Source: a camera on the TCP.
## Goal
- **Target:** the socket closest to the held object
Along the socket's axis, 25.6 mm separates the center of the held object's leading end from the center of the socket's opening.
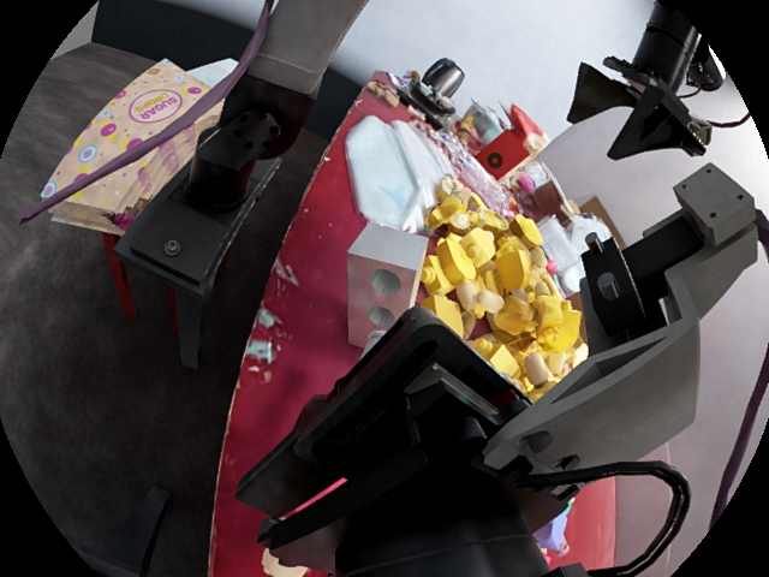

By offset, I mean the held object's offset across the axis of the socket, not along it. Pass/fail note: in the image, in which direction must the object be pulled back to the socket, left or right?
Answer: Left

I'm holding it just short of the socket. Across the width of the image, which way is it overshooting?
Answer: To the right.

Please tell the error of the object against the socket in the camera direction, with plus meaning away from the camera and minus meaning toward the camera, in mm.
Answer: -7.8 mm

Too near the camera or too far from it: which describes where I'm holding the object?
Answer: Too near the camera.

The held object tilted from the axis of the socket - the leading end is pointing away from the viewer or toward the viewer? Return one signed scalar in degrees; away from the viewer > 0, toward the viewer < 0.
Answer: 0
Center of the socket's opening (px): [381, 316]
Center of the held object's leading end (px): [384, 339]
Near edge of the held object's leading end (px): [388, 331]
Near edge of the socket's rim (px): [384, 307]
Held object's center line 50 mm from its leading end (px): [359, 397]
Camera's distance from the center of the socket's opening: 22.9 cm
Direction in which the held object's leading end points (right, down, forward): [0.31, -0.63, 0.71]
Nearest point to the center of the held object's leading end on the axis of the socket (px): [370, 340]
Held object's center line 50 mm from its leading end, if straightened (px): [360, 397]
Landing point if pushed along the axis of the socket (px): [394, 315]
